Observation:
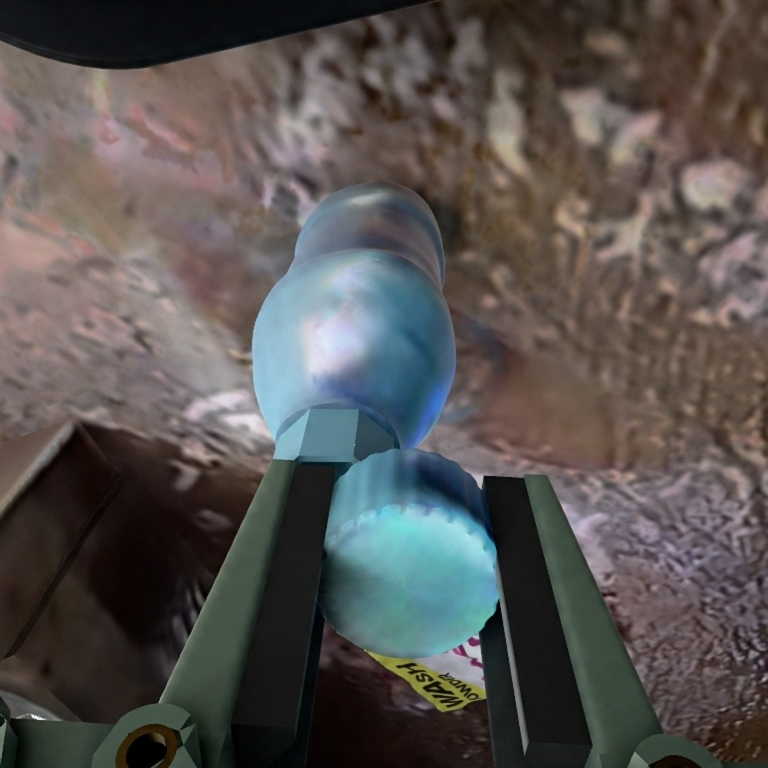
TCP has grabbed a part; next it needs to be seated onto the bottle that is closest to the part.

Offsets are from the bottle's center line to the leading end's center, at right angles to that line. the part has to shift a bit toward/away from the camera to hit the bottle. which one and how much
away, 2 mm
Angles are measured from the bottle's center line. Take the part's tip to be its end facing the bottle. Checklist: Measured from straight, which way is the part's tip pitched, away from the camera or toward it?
The tip is pitched 10° away from the camera.
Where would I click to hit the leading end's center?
(406, 520)
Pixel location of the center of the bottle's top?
(329, 505)
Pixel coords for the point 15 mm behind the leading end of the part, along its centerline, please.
(407, 571)
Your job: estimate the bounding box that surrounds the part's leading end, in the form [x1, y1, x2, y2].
[323, 446, 489, 588]
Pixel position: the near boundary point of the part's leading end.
(414, 446)
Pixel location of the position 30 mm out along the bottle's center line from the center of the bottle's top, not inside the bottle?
(309, 636)
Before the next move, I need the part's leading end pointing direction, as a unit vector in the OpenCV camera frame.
[0.02, -0.36, 0.93]
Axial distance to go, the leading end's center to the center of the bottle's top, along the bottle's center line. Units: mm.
4 mm
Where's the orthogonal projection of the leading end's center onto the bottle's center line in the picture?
(327, 521)
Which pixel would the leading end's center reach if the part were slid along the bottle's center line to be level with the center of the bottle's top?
(406, 505)
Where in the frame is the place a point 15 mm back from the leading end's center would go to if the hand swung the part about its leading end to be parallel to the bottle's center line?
(406, 583)
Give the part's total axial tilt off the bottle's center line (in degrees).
10 degrees
